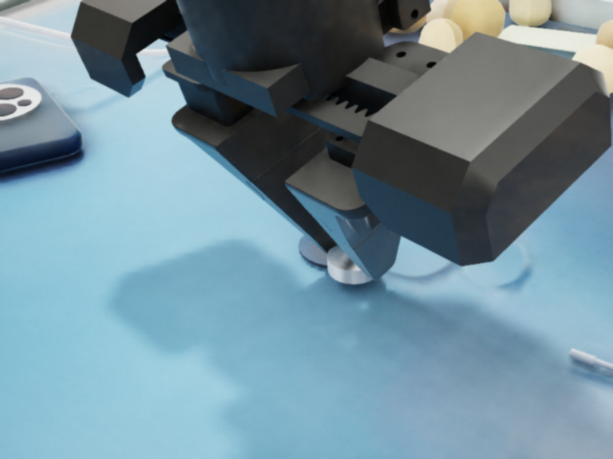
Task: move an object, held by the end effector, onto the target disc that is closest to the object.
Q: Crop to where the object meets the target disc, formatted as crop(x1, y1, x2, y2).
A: crop(250, 160, 470, 380)
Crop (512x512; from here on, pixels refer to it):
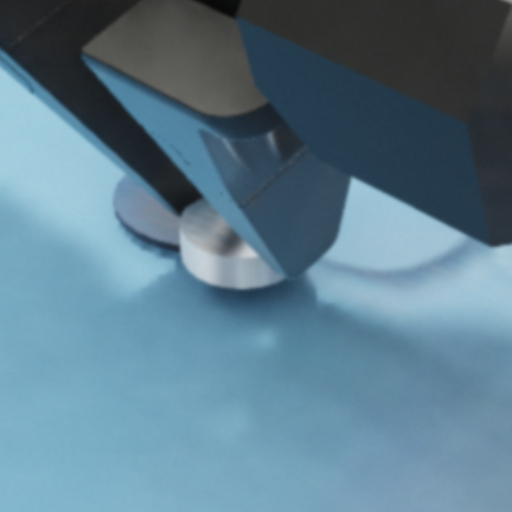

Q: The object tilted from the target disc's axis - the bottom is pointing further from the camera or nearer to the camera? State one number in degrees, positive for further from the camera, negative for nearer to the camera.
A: 2

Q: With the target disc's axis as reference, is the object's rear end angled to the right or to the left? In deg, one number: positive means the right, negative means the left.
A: -2

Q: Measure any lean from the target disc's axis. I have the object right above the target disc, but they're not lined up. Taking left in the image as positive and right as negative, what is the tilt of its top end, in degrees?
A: 2°

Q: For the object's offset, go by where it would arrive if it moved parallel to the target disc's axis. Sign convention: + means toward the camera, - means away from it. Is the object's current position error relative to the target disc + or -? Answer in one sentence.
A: The error is +.

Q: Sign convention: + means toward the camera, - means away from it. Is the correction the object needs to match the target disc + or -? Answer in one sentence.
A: The correction is -.

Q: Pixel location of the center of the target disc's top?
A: (202, 196)

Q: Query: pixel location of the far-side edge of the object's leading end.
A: (243, 215)

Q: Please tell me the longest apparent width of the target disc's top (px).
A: 177 px

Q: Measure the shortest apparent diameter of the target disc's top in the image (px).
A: 96 px

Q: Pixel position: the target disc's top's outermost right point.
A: (292, 197)

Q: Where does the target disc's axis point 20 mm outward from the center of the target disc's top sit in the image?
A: (202, 93)

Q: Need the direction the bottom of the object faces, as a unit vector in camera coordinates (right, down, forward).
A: [0.06, 0.84, 0.55]

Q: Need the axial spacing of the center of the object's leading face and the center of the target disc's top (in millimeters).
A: 2.1 mm

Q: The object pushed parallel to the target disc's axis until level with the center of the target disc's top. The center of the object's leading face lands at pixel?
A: (243, 262)
